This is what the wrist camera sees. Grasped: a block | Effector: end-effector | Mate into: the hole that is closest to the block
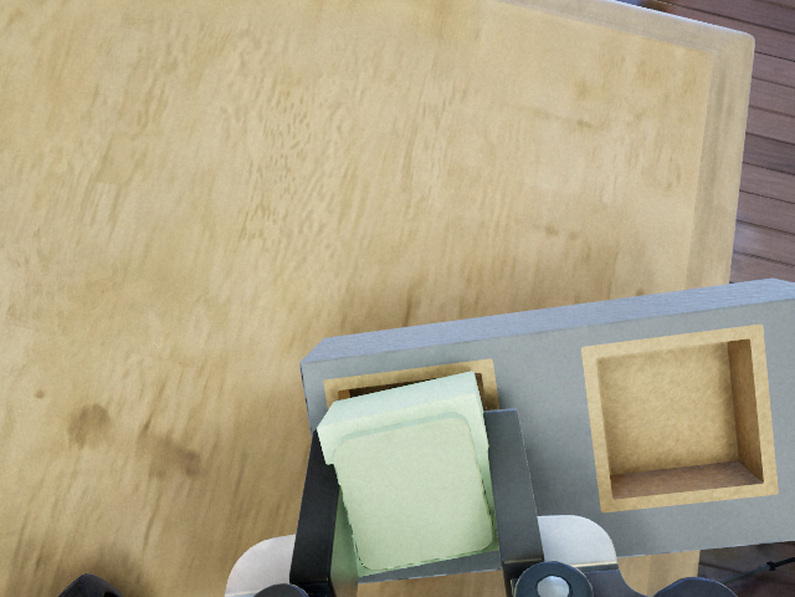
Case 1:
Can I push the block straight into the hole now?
Not yet. Turn the block 5 degrees clockwise, as seen from its tail end. Then slide it straight in.
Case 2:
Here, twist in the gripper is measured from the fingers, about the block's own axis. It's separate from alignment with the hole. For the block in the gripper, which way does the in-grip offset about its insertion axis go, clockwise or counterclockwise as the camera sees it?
counterclockwise
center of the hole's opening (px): [419, 451]
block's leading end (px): [419, 454]
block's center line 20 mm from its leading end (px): [414, 489]
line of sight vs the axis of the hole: 19 degrees
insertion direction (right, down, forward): [0.08, -0.13, 0.99]
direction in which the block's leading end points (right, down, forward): [0.08, -0.12, 0.99]
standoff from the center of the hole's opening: 2.8 mm
